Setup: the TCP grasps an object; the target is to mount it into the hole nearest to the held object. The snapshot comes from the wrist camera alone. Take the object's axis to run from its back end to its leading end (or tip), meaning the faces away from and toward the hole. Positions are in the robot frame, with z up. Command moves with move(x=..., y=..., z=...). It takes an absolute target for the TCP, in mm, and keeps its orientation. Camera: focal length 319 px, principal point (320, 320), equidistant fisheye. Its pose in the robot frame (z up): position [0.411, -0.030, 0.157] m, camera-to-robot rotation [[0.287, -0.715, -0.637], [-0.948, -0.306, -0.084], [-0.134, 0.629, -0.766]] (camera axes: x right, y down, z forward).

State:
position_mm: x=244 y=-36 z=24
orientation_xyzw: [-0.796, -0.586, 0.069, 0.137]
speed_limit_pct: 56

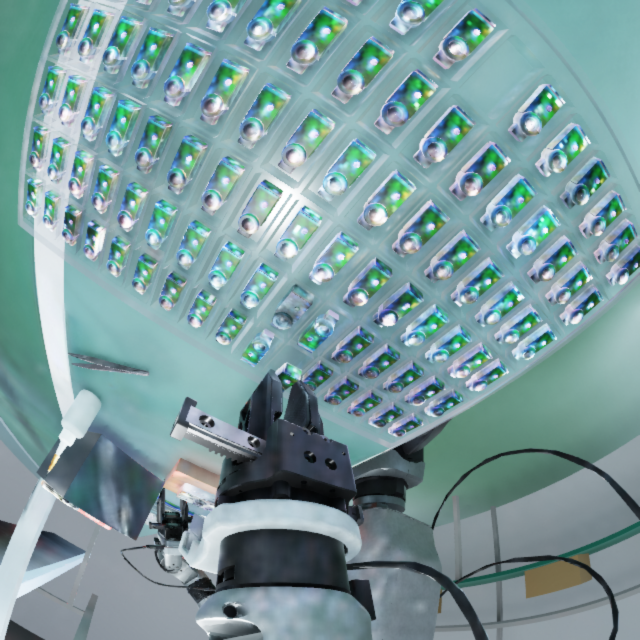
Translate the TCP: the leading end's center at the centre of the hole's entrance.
move(x=240, y=-36, z=12)

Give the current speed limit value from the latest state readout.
56%

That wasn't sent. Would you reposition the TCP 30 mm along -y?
move(x=244, y=-66, z=24)
